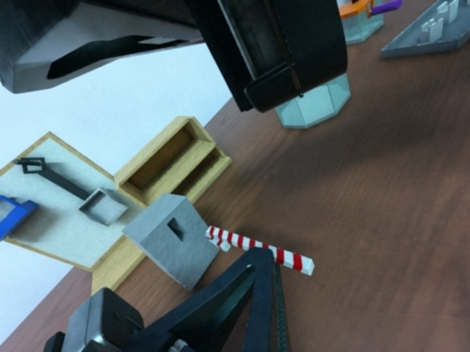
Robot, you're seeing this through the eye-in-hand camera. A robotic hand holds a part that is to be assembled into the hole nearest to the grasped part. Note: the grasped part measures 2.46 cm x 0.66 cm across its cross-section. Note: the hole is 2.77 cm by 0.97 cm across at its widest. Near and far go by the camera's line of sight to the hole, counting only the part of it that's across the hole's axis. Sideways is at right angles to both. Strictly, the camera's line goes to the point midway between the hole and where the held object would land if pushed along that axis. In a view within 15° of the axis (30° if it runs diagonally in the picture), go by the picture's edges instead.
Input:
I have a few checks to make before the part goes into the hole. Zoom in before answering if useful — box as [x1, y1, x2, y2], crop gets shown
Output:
[90, 170, 260, 340]
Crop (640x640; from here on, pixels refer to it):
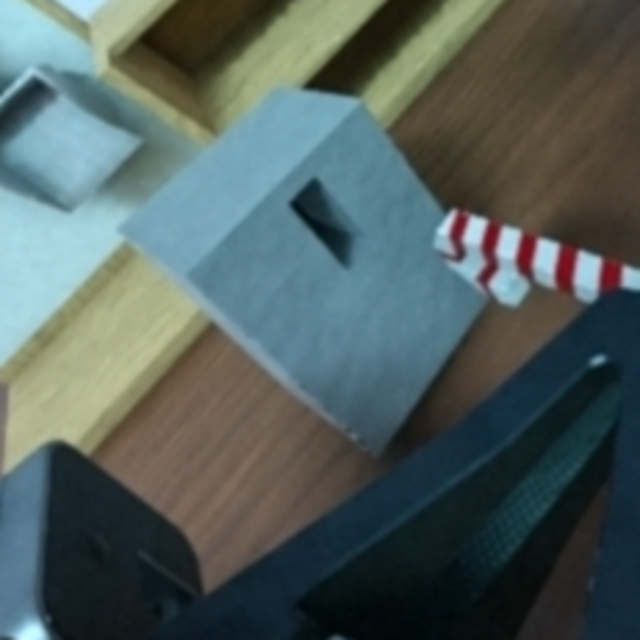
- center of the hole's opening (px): [331, 224]
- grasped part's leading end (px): [449, 244]
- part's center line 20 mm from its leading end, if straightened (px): [504, 264]
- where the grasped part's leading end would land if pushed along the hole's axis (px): [374, 217]

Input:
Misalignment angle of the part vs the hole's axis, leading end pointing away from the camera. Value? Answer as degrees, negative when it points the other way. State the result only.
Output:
1

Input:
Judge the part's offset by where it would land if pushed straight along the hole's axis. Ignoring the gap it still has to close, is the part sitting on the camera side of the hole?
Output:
No
